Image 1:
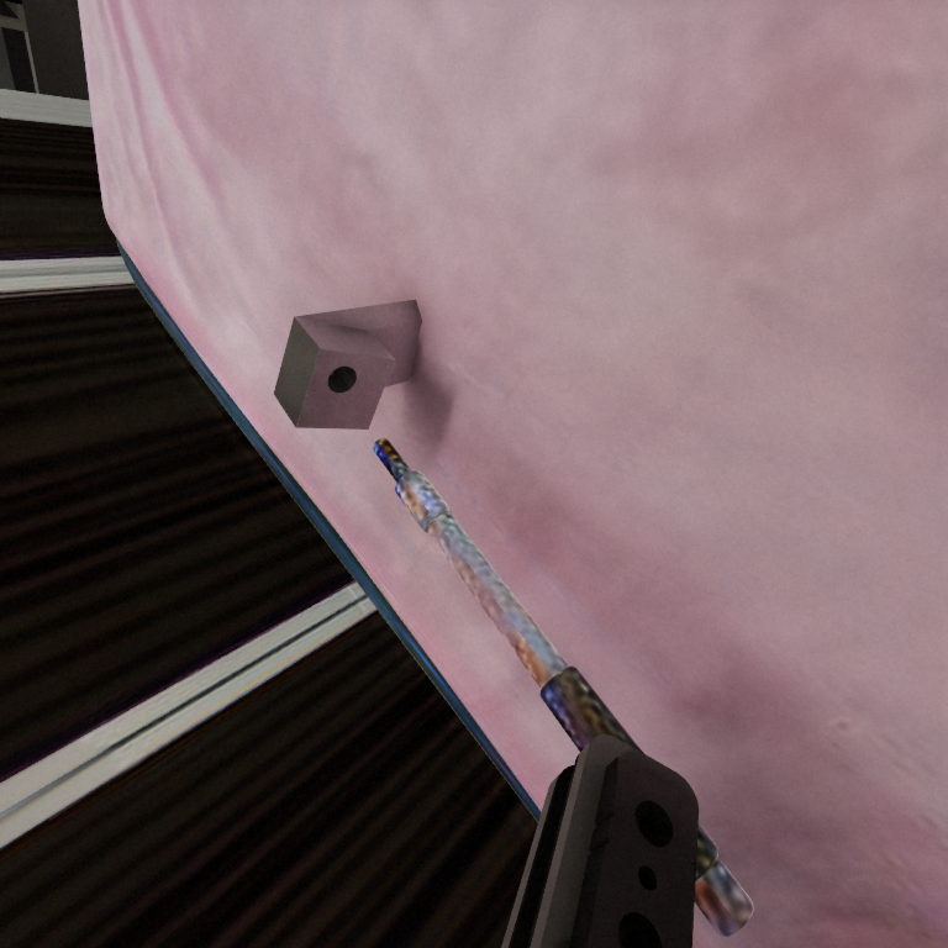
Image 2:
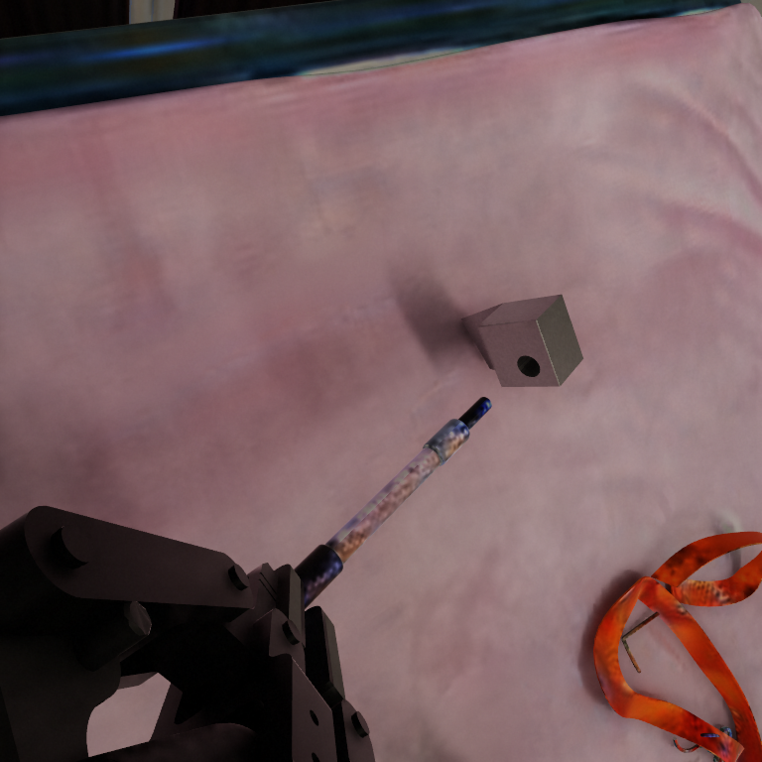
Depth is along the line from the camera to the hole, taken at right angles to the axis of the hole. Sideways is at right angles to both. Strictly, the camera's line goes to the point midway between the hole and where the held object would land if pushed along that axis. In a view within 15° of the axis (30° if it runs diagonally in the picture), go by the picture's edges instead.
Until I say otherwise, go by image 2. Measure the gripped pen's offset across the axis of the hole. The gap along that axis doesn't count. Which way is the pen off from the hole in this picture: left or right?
left

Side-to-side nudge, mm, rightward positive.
2.6 mm

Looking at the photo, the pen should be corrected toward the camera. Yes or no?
No

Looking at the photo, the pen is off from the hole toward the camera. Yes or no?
Yes
